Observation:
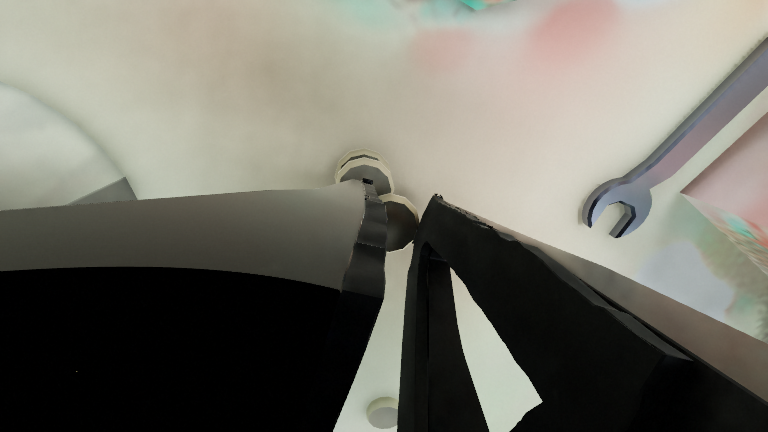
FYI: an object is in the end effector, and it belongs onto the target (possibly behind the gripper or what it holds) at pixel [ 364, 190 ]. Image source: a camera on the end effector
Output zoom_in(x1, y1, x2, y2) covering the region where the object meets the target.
zoom_in(290, 160, 450, 320)
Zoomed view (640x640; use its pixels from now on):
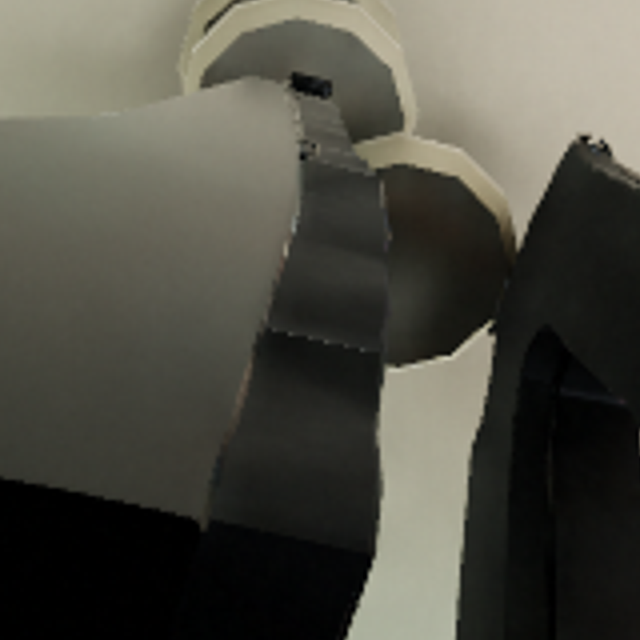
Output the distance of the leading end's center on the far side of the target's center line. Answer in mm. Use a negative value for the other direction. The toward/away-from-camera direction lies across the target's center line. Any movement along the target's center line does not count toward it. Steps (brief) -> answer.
Leading end at [395, 244], target at [298, 121]
Gap along the axis ≈ 2.4 mm
Pushed straight on, it lands at [393, 229]
Its miss has a component of 118.3 px away from the camera
Scale that way ≈ 13.43 px/mm
Offset = 118.3 / 13.43 = 8.8 mm
So: 8.8
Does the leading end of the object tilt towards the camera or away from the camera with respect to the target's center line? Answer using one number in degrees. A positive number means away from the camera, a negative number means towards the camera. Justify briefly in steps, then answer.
If it were straight, the object would be seen about 26° from end-on
It's seen about 21° from end-on
Its back end leans 26 - 21 = 5° towards the camera, so its leading end points away from the camera
So: 5
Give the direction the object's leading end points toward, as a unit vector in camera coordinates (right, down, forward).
[-0.04, -0.33, 0.94]
